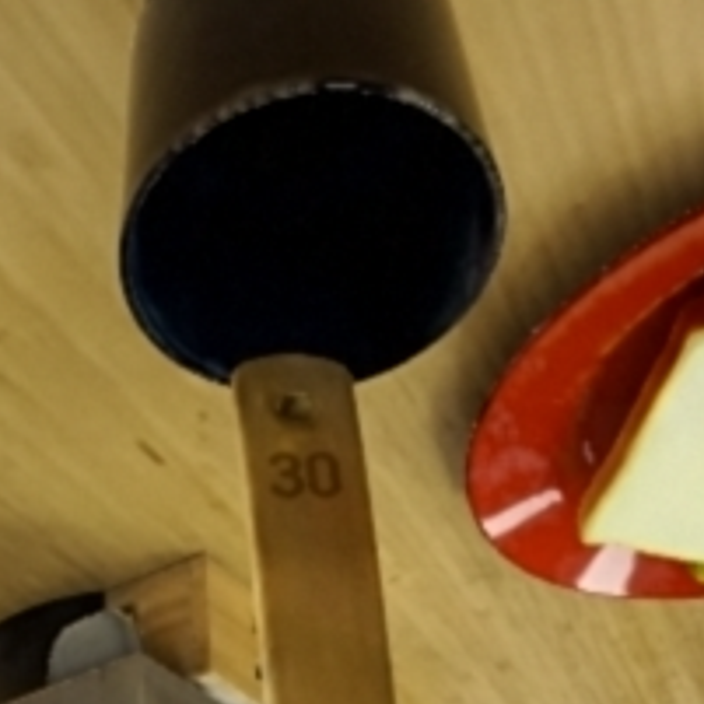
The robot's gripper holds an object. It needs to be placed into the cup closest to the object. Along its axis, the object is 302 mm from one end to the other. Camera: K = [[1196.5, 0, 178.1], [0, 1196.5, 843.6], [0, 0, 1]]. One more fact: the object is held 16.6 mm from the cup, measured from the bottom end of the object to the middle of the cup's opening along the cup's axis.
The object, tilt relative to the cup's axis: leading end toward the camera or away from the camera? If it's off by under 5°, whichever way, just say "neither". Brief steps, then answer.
If it were straight, the object would be seen about 49° from end-on
It's seen about 41° from end-on
Its tail end leans 49 - 41 = 8° toward the camera, so its leading end points away from the camera
Answer: away

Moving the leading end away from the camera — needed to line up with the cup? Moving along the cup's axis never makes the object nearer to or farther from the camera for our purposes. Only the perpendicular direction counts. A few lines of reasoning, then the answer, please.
Leading end at (286, 368), cup at (310, 263)
Gap along the axis ≈ 16.6 mm
Pushed straight in, it lands at (280, 304)
Its miss has a component of 36.0 px away from the camera
Scale that way ≈ 3.75 px/mm
Offset = 36.0 / 3.75 = 9.6 mm
Answer: no

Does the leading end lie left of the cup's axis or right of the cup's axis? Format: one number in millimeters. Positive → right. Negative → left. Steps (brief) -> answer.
Leading end at (286, 368), cup at (310, 263)
Gap along the axis ≈ 16.6 mm
Pushed straight in, it lands at (280, 304)
Its miss has a component of 33.3 px left
Scale that way ≈ 4.95 px/mm
Offset = 33.3 / 4.95 = 6.7 mm
Answer: -6.7

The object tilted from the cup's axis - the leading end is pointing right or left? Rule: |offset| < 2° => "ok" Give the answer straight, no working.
ok
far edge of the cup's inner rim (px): (320, 388)
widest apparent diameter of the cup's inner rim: 376 px
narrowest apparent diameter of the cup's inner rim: 287 px
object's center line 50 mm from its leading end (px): (308, 559)
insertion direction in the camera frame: [-0.04, -0.94, 0.34]
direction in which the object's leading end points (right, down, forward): [-0.04, -0.89, 0.46]
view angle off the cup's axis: 45°
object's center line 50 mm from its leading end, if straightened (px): (305, 580)
